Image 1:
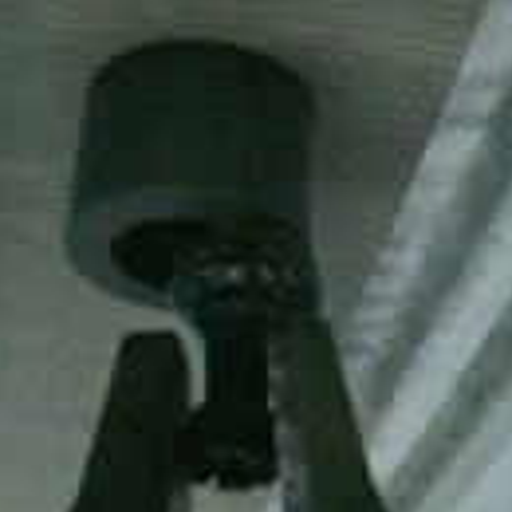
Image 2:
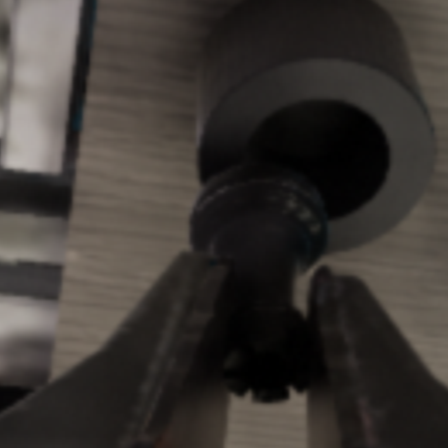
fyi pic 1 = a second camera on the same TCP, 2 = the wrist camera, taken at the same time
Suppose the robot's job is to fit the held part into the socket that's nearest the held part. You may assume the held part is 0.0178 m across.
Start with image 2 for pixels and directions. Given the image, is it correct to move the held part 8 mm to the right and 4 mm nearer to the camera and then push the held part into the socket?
Not yet. Tilt the held part's rear end 6° nearer to the camera, pivoting on its leading end. Then make that move, and slide it straight in.
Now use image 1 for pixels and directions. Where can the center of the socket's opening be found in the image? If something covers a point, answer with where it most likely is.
(187, 257)
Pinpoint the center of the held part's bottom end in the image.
(248, 268)
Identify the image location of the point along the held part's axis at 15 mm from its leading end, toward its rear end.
(238, 376)
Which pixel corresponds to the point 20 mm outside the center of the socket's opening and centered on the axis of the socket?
(173, 405)
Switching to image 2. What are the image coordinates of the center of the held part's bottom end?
(256, 212)
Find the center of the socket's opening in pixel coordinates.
(316, 162)
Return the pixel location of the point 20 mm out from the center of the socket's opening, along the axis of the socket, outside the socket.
(331, 256)
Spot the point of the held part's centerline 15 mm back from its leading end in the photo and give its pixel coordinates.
(263, 294)
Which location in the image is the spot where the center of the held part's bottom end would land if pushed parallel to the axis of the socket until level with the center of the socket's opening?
(255, 194)
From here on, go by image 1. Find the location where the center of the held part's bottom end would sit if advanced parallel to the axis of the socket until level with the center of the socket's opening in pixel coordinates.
(250, 239)
